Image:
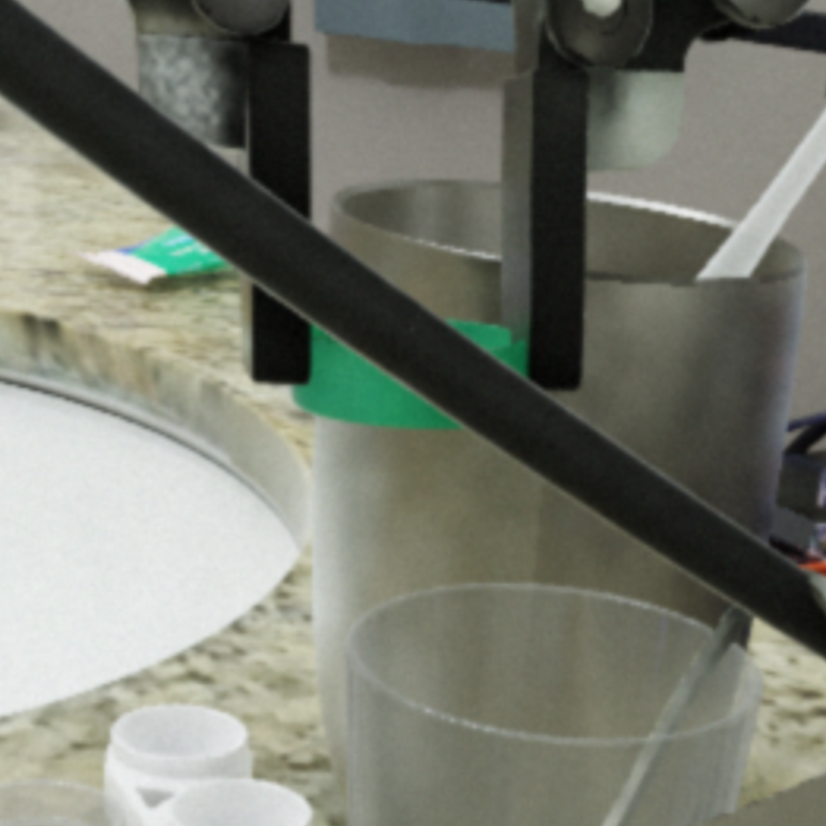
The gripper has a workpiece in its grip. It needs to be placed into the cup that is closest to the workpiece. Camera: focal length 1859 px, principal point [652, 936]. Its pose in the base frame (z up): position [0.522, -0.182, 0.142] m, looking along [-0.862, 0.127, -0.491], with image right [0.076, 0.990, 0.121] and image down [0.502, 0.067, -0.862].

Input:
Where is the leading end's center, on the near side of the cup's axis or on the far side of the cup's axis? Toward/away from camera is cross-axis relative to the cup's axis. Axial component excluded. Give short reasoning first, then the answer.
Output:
Leading end at [410, 408], cup at [557, 655]
Gap along the axis ≈ 23.9 mm
Pushed straight in, it lands at [400, 586]
Its miss has a component of 53.6 px to the far side
Scale that way ≈ 2.72 px/mm
Offset = 53.6 / 2.72 = 19.7 mm
Answer: Far side
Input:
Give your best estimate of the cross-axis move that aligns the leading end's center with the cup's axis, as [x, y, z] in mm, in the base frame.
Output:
[20.2, 20.5, 0.0]
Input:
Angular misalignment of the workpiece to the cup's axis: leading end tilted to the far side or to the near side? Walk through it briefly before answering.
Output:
Leading end at [410, 408]
10 mm back along its center line: [411, 327]
If it were straight, that would be at [415, 328]
The difference has a component of 1.4 px to the far side
At about 1.79 px/mm, that's 1.4 / 1.79 = 0.8 mm
Its back end leans asin(0.8 / 10) = 5° that way, so its leading end points to the near side
Answer: Near side
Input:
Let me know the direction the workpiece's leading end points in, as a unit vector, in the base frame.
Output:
[0.08, 0.05, -1.00]
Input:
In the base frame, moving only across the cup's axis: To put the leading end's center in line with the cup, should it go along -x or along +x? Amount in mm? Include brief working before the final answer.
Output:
Move right ≈ 20.9 mm, along [0.02, 1.00, 0.00]
Move to the far side ≈ -19.8 mm, along [-1.00, 0.02, 0.00]
x: 20.9 × 0.02 + -19.8 × -1.0 = 20.2 mm
Answer: +x, 20.2 mm
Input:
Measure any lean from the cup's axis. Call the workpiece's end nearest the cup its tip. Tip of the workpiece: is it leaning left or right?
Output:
Right.
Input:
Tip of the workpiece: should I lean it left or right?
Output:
Left.
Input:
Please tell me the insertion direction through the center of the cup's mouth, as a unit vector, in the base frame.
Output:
[0.00, 0.00, -1.00]
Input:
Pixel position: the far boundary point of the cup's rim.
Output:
[555, 588]
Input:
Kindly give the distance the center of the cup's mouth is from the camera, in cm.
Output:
23.8 cm
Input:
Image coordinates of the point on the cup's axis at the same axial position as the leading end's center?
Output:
[576, 469]
